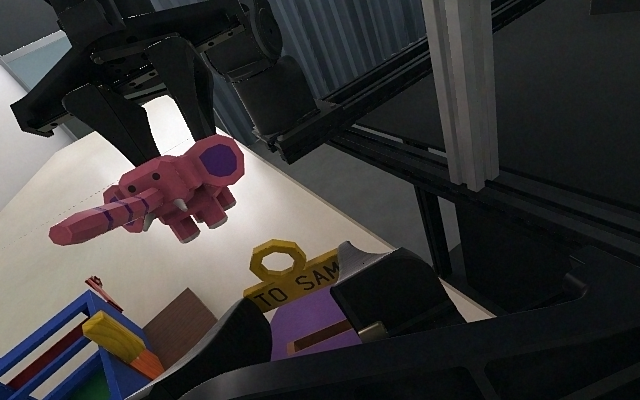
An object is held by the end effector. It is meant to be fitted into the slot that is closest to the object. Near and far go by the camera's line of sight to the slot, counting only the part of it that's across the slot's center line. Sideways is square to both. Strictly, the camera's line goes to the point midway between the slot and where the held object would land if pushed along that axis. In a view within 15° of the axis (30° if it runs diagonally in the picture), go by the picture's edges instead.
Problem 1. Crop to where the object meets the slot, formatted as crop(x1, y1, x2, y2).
crop(220, 190, 430, 400)
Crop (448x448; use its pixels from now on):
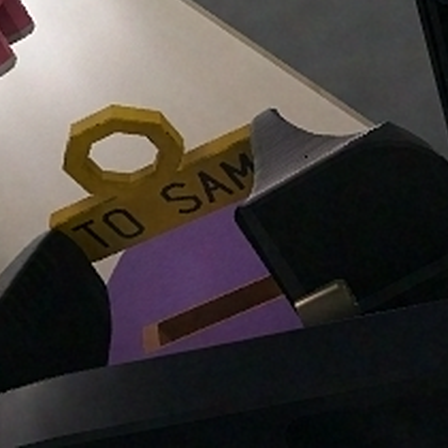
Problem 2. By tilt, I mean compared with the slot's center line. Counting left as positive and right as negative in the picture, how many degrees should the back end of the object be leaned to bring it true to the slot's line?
-7°
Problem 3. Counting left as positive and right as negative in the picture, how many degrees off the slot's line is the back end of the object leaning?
7°
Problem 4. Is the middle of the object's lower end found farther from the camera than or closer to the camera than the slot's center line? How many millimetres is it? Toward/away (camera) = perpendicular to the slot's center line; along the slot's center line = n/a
Farther, 6.4 mm
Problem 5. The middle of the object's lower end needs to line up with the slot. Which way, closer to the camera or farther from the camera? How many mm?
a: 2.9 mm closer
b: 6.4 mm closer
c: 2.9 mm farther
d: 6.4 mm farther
b
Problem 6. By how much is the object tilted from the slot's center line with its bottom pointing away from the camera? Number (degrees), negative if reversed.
1
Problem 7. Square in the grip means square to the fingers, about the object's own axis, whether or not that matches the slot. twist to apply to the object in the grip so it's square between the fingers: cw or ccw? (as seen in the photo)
ccw
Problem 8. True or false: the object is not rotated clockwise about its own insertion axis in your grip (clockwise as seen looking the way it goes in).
False
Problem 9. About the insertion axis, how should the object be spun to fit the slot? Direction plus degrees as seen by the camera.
CCW 6°
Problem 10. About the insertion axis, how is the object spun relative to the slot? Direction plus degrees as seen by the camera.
CW 6°
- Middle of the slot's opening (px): x=255, y=293
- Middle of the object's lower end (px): x=185, y=217
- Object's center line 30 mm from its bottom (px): x=111, y=141
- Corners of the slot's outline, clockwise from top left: x=157, y=323, x=351, y=240, x=360, y=262, x=159, y=346
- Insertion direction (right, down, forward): [0.38, 0.75, 0.54]
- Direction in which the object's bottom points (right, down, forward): [0.47, 0.67, 0.57]
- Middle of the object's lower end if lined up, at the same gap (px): x=211, y=225
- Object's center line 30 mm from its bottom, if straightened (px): x=125, y=129
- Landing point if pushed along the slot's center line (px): x=231, y=284
